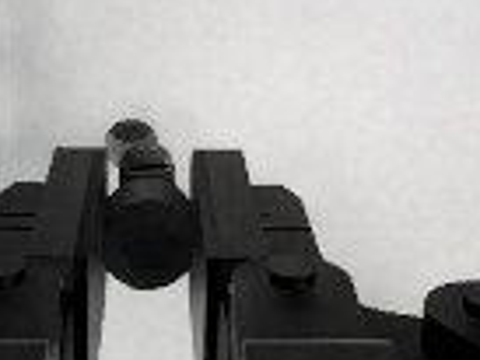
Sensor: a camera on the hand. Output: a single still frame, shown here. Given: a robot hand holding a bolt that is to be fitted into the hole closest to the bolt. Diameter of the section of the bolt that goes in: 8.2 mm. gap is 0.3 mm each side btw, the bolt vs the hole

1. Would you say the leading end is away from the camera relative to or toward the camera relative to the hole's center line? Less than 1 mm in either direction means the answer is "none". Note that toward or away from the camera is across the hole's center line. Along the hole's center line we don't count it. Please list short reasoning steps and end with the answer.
Leading end at (147, 167), hole at (130, 145)
Gap along the axis ≈ 18.5 mm
Pushed straight in, it lands at (146, 126)
Its miss has a component of 18.6 px toward the camera
Scale that way ≈ 5.67 px/mm
Offset = 18.6 / 5.67 = 3.3 mm
So: Toward
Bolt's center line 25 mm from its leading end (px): (148, 235)
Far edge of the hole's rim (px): (130, 171)
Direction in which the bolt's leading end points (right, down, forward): [-0.06, -0.28, 0.96]
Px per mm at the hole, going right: 6.0
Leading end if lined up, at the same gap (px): (130, 187)
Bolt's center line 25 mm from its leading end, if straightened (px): (149, 236)
